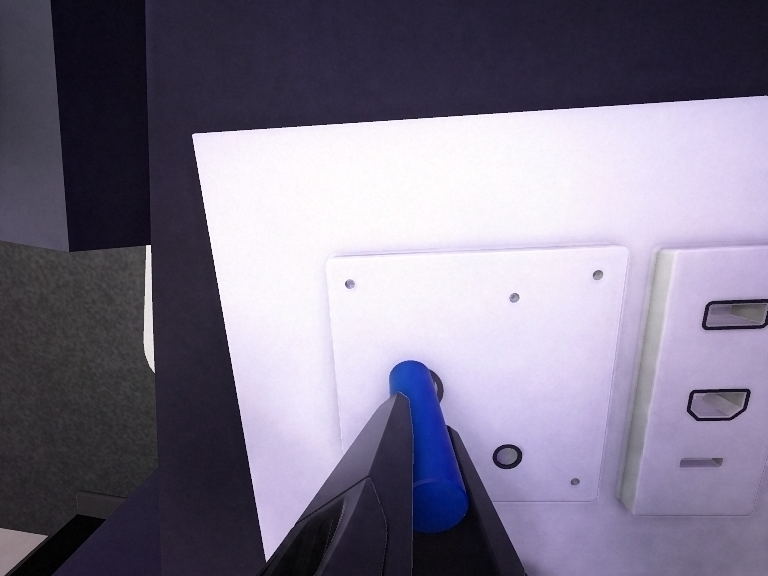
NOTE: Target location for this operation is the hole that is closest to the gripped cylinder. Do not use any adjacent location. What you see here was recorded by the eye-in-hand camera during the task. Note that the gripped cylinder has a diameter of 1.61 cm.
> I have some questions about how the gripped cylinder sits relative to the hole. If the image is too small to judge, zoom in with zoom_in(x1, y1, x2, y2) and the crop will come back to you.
zoom_in(280, 280, 540, 540)
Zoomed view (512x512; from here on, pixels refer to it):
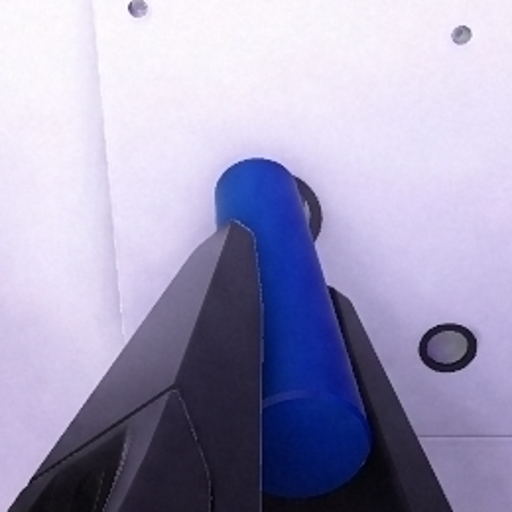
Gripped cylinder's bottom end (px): (255, 193)
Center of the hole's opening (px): (268, 218)
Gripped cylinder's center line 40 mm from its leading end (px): (288, 376)
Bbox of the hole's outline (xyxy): [227, 180, 310, 255]
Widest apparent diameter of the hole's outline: 83 px
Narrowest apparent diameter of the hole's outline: 75 px
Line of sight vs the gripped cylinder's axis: 34.4 deg
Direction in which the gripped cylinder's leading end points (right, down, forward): [-0.02, -0.29, 0.96]
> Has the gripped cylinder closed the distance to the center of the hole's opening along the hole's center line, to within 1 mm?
No
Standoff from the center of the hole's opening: 5.2 mm
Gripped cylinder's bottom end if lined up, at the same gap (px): (270, 233)
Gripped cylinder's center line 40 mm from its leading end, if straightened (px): (270, 357)
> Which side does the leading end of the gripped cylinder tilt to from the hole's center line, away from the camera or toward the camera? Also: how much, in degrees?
Toward, 4.6 deg
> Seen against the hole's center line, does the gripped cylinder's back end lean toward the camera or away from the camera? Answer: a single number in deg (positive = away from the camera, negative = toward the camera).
4.6
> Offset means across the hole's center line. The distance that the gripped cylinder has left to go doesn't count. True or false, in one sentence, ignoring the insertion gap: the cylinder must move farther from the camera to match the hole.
True, it must move farther from the camera.
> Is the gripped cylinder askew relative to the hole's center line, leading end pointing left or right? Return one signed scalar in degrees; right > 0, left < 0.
-2.7
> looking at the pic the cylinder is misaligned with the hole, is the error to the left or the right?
to the left
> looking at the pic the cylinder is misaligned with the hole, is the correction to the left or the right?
to the right
